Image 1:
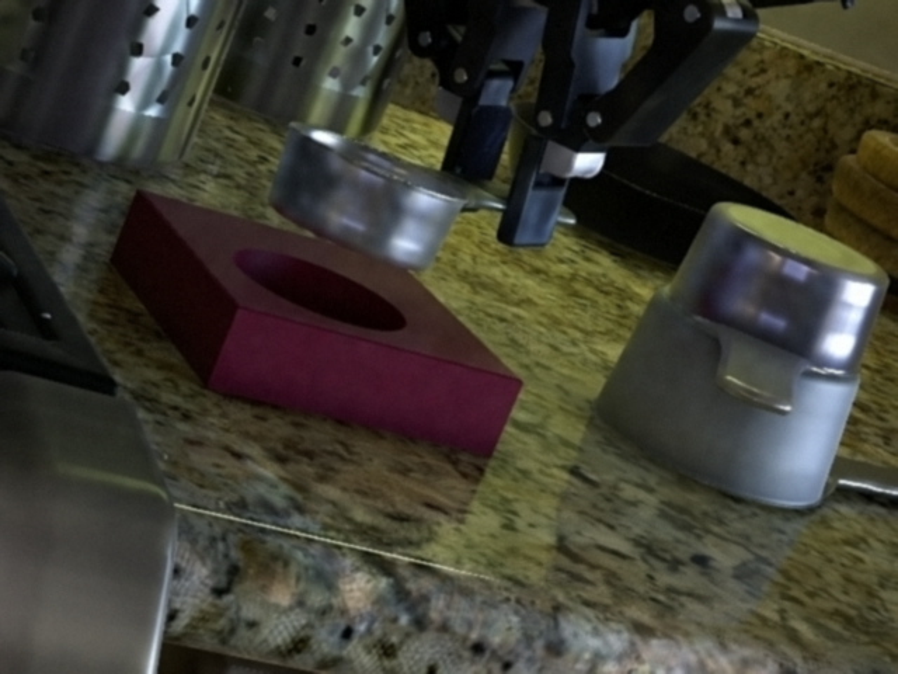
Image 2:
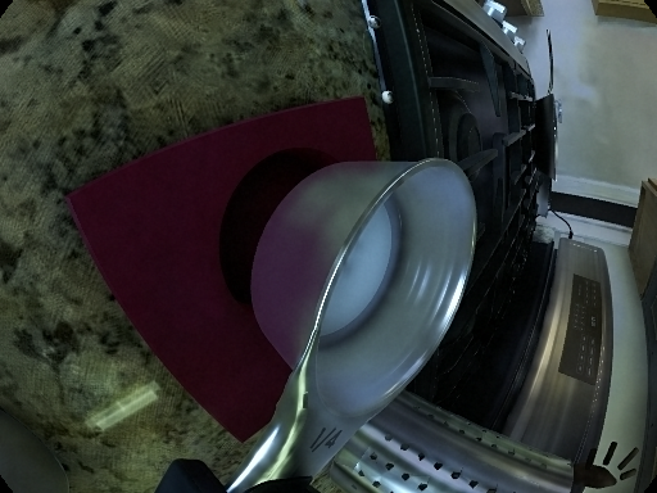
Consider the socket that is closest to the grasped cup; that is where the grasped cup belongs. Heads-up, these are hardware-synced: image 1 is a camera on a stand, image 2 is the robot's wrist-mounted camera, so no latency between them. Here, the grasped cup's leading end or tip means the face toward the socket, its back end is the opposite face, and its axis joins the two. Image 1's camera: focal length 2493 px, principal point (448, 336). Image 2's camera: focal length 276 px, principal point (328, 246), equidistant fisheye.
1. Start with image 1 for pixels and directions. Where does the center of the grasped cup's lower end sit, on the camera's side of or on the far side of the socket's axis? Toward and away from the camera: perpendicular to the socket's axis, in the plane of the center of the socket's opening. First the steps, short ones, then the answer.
Image 1: leading end at (346, 237), socket at (320, 289)
Image 2: leading end at (340, 264), socket at (305, 239)
Let g be the gap along the axis, d the offset away from image 1's camera, and s the offset to the right in image 1
s ≈ 1.6 mm
In image 1 it looks 17.9 mm out along the axis: 0.97 g + 0.24 d = 17.9
In image 2 it looks 3.8 mm across the axis (down is positive): 0.98 d + 0.21 s = 3.8
Solving: g = 17.6 mm, d = 3.5 mm
=> far side
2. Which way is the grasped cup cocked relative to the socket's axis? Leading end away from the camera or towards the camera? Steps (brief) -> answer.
If it were straight, the grasped cup would be seen about 77° from end-on
It's seen about 83° from end-on
Its back end leans 83 - 77 = 6° away from the camera, so its leading end points towards the camera
=> towards
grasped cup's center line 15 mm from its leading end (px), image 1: (366, 192)
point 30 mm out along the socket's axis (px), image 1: (356, 200)
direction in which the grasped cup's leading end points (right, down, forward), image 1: [-0.40, 0.91, 0.15]
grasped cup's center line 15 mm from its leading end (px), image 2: (383, 285)
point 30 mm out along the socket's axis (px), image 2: (383, 261)
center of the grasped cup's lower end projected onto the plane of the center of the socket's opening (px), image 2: (300, 251)
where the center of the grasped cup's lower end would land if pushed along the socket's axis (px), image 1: (325, 288)
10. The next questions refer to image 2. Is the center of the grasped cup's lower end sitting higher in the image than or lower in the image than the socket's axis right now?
lower
